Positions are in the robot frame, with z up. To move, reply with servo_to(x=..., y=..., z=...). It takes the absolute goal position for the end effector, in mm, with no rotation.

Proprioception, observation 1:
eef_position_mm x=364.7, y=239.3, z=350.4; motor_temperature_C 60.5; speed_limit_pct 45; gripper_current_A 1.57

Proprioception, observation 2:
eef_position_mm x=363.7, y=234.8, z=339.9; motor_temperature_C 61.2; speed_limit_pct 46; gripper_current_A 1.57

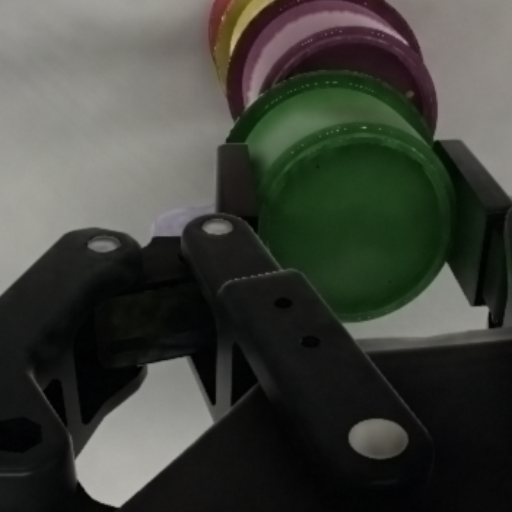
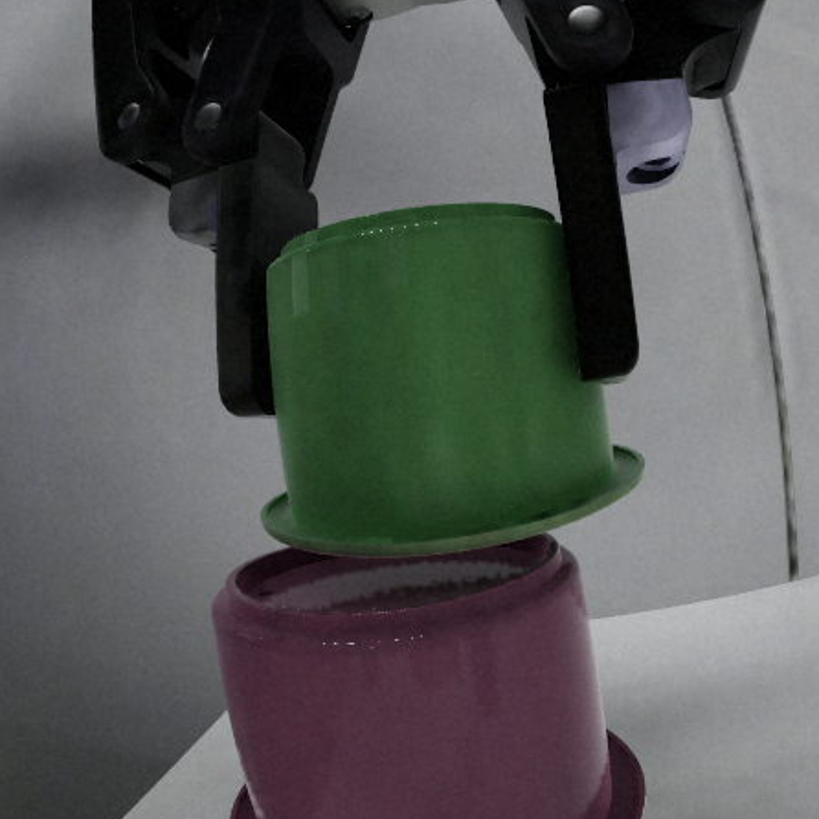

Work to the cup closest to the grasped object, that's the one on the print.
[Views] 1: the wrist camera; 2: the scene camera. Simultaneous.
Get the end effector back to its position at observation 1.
servo_to(x=364.7, y=239.3, z=350.4)
